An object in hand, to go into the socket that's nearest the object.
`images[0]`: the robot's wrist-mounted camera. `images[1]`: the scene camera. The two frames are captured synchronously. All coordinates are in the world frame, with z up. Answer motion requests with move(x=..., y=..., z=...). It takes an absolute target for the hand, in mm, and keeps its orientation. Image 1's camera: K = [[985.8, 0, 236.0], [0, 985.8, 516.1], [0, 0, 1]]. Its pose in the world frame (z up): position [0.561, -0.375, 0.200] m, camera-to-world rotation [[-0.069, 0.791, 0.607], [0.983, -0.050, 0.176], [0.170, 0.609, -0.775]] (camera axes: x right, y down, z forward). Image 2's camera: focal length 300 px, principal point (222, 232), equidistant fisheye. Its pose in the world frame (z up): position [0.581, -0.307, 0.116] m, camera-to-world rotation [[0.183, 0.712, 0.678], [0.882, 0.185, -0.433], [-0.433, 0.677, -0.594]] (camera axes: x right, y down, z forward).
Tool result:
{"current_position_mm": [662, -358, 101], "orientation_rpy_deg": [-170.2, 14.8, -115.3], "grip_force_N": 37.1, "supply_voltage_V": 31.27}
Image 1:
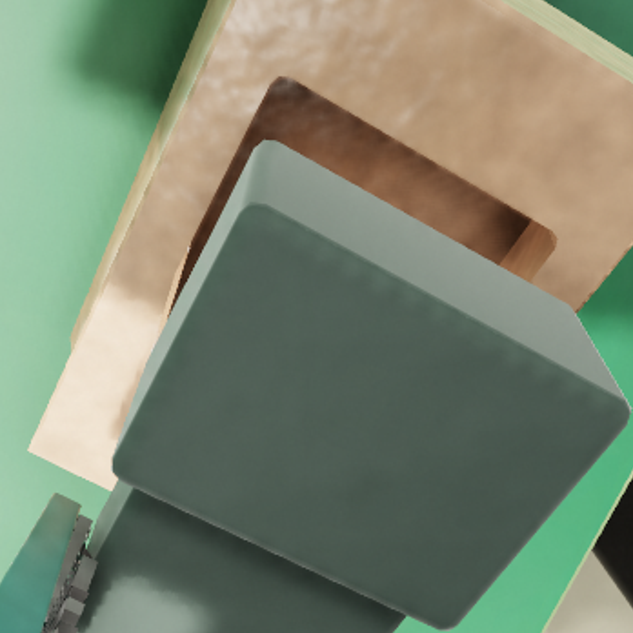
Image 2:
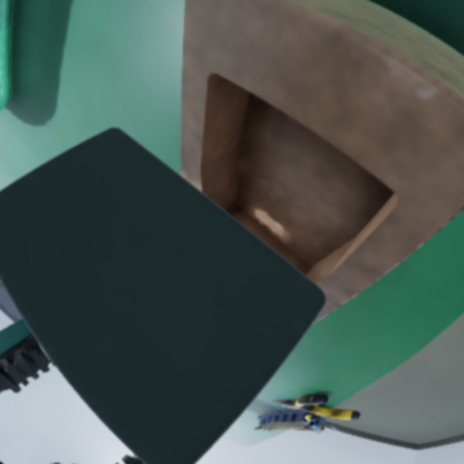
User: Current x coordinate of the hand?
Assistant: 662

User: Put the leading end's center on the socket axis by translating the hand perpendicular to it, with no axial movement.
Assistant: move(x=663, y=-358, z=101)

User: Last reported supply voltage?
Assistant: 31.27 V

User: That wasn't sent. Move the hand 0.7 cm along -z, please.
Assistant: move(x=662, y=-358, z=94)
